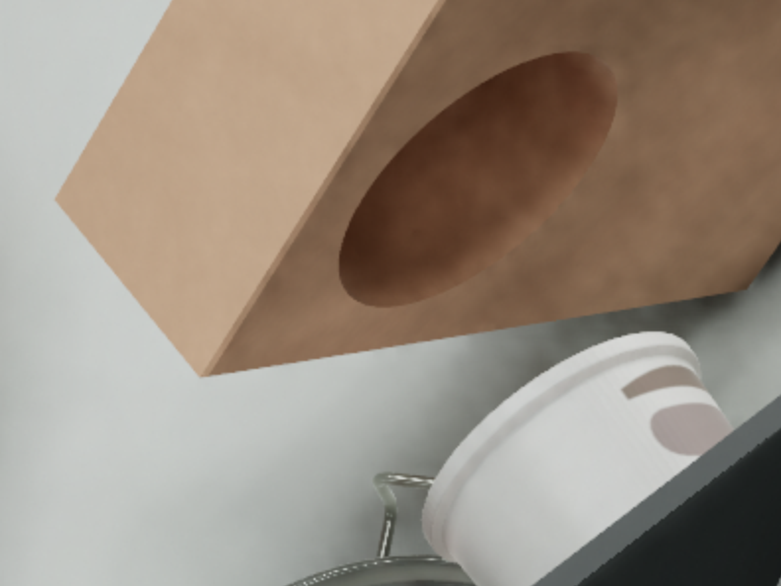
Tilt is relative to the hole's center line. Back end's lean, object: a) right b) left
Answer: b
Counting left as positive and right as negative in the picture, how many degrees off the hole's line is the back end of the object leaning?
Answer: 3°
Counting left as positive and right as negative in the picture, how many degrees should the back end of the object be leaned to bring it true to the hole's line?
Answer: -3°
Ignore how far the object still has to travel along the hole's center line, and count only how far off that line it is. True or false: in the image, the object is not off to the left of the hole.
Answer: False
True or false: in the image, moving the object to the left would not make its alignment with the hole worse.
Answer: False
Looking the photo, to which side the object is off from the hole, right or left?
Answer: Left
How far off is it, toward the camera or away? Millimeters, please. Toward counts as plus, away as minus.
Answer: -4.9 mm
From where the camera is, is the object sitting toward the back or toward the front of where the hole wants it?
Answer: back
